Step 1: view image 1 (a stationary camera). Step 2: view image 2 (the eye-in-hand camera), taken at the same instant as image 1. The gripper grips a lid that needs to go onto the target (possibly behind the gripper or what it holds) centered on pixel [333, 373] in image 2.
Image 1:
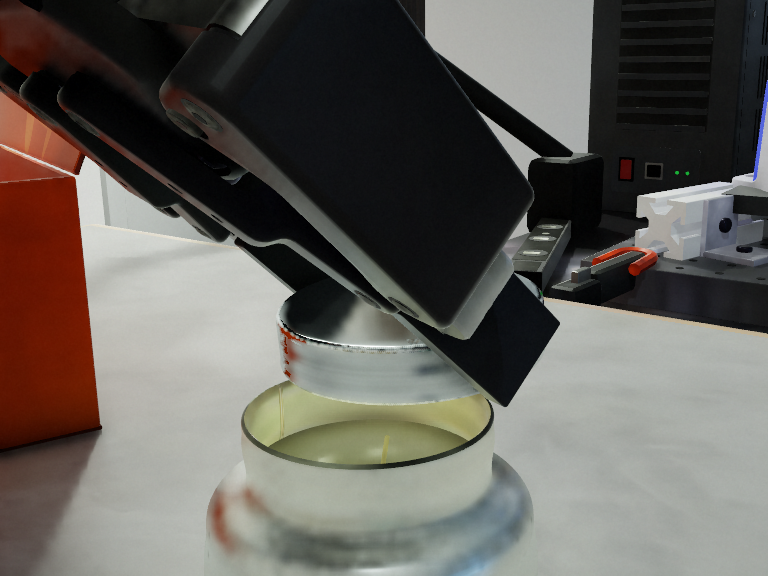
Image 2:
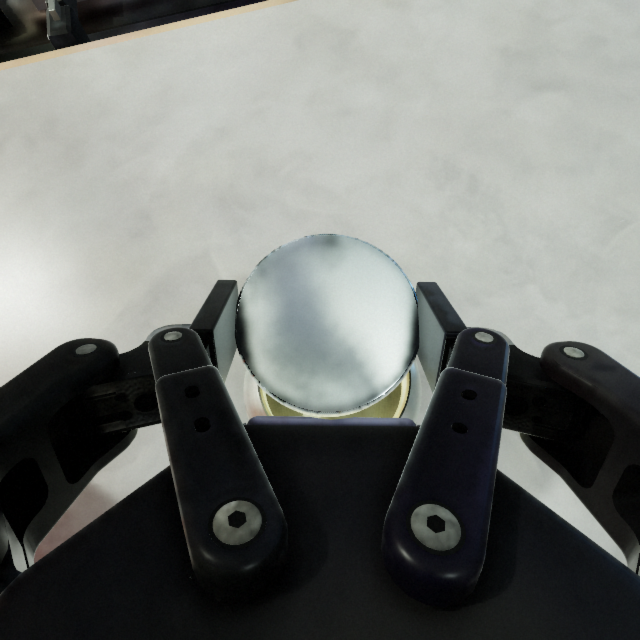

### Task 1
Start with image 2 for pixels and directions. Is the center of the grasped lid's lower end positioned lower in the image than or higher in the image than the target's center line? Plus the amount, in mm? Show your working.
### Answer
Lower end at (327, 327), target at (333, 373)
Gap along the axis ≈ 11.3 mm
Pushed straight on, it lands at (326, 336)
Its miss has a component of 37.5 px up in the image
Scale that way ≈ 2.51 px/mm
Offset = 37.5 / 2.51 = 14.9 mm
=> higher, 14.9 mm

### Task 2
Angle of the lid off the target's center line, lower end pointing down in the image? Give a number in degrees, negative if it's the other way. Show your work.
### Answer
Lower end at (327, 327)
10 mm back along its center line: (327, 320)
If it were straight, that would be at (327, 318)
The difference has a component of 2.1 px down in the image
At about 2.76 px/mm, that's 2.1 / 2.76 = 0.8 mm
Its upper end leans asin(0.8 / 10) = 5° that way, so its lower end points up in the image
=> -5

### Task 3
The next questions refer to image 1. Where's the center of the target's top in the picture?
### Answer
(367, 410)

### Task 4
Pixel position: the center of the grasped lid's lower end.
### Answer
(412, 349)

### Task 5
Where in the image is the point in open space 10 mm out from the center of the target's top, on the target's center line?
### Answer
(366, 370)

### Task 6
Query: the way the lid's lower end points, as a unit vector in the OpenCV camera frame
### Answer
[0.08, 0.95, 0.30]

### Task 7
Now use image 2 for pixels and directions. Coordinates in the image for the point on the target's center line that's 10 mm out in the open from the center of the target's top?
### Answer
(334, 368)

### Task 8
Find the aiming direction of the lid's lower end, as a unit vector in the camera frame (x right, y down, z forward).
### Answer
[0.00, 0.25, 0.97]

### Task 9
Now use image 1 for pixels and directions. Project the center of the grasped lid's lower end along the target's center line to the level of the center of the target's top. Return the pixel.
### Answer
(412, 392)

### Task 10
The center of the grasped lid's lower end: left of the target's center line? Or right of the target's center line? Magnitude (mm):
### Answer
right, 10.9 mm

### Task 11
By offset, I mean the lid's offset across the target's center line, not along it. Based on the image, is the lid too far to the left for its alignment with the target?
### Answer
No
